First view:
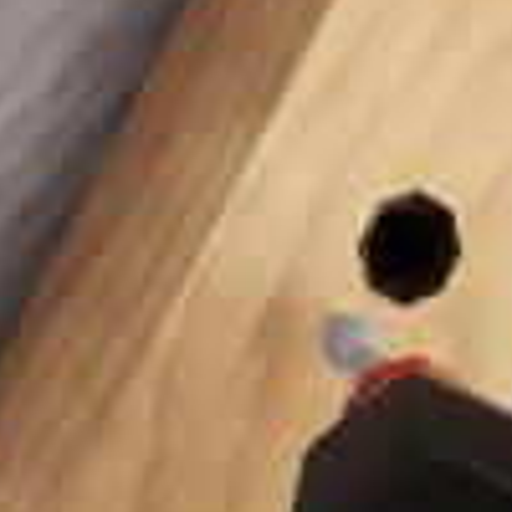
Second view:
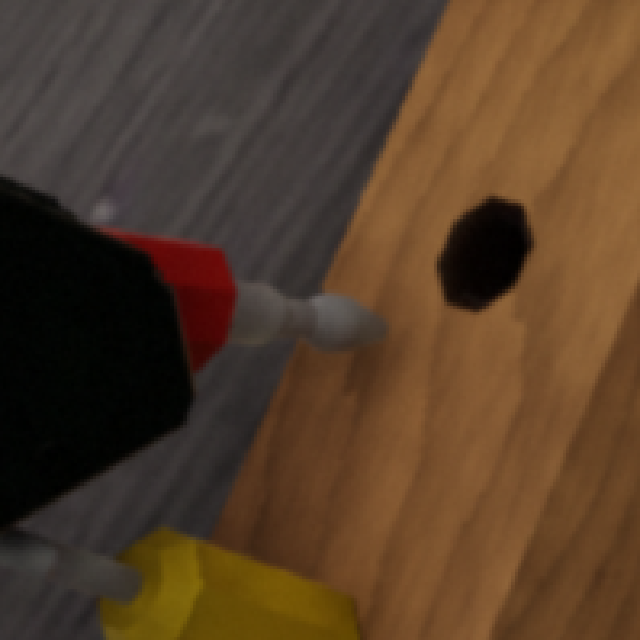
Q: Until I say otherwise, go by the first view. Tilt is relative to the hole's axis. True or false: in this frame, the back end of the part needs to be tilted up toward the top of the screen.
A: True
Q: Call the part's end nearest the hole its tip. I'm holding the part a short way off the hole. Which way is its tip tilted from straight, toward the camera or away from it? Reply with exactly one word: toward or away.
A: away
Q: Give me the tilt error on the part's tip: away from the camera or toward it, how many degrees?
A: Away from the camera, 3°
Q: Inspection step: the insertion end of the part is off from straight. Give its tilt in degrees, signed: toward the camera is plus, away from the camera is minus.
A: -3°
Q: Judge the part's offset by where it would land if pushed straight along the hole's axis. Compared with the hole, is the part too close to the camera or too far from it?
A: Too close
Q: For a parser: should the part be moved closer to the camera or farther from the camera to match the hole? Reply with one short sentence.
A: It should be moved farther from the camera.
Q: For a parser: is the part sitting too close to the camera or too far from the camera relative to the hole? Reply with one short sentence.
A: It is too close to the camera.
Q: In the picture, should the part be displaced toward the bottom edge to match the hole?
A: No
